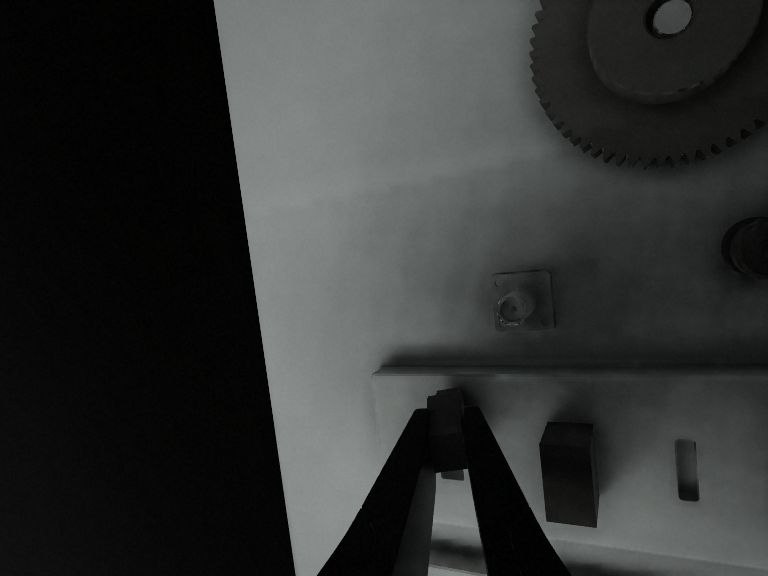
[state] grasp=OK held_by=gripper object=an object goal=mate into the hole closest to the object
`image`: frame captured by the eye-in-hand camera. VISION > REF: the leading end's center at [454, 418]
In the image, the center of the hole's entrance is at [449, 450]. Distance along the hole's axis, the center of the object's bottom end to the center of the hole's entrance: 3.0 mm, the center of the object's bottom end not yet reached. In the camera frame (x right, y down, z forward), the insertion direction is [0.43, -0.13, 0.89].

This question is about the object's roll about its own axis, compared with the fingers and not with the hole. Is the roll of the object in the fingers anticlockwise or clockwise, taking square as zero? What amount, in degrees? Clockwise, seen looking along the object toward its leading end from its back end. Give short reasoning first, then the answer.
Across its leading end, its midline runs from [443, 420] to [465, 416]
Square in the fingers, that would run from [443, 418] to [465, 417]
So it's rolled about 6° anticlockwise
Answer: Anticlockwise, 6°
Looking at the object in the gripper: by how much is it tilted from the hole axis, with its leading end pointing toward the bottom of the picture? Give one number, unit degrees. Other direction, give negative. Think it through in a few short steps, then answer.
Leading end at [454, 418]
20 mm back along its center line: [449, 443]
If it were straight, that would be at [431, 445]
The difference has a component of 3.7 px toward the top of the picture
At about 3.53 px/mm, that's 3.7 / 3.53 = 1.0 mm
Its back end leans asin(1.0 / 20) = 3° that way, so its leading end points toward the bottom of the picture
Answer: 3
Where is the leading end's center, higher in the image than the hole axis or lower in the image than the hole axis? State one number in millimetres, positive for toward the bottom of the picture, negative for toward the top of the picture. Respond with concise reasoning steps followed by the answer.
Leading end at [454, 418], hole at [449, 450]
Gap along the axis ≈ 3.0 mm
Pushed straight in, it lands at [457, 414]
Its miss has a component of 36.4 px toward the top of the picture
Scale that way ≈ 3.03 px/mm
Offset = 36.4 / 3.03 = 12.0 mm
Answer: -12.0
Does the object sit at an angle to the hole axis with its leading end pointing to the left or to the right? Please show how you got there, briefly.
Leading end at [454, 418]
20 mm back along its center line: [449, 443]
If it were straight, that would be at [431, 445]
The difference has a component of 17.7 px to the right
At about 3.62 px/mm, that's 17.7 / 3.62 = 4.9 mm
Its back end leans asin(4.9 / 20) = 14° that way, so its leading end points to the left
Answer: Left
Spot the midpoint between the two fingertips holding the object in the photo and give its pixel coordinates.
[445, 418]
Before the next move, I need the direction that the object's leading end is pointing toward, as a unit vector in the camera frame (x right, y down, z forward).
[0.19, -0.09, 0.98]
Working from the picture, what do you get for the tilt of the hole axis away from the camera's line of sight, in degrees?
31°
